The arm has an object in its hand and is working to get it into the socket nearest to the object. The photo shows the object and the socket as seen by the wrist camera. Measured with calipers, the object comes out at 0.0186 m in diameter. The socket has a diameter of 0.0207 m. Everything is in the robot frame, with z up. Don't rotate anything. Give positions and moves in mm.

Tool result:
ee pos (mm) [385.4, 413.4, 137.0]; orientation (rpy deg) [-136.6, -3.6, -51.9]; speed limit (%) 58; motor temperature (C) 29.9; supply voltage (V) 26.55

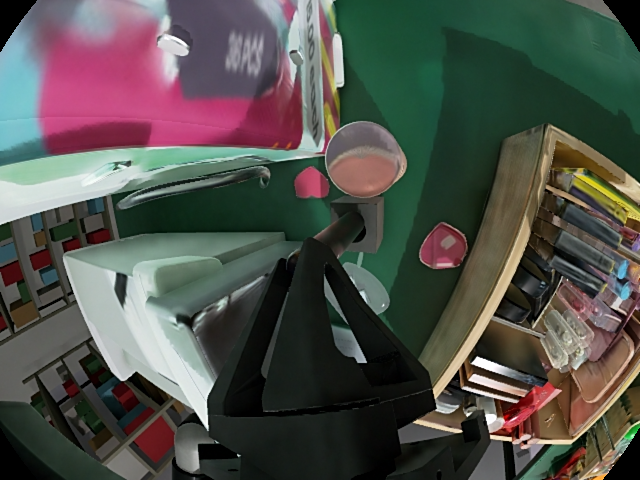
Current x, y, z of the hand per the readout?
[385.4, 413.4, 137.0]

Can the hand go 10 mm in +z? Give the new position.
[385.4, 413.4, 147.0]
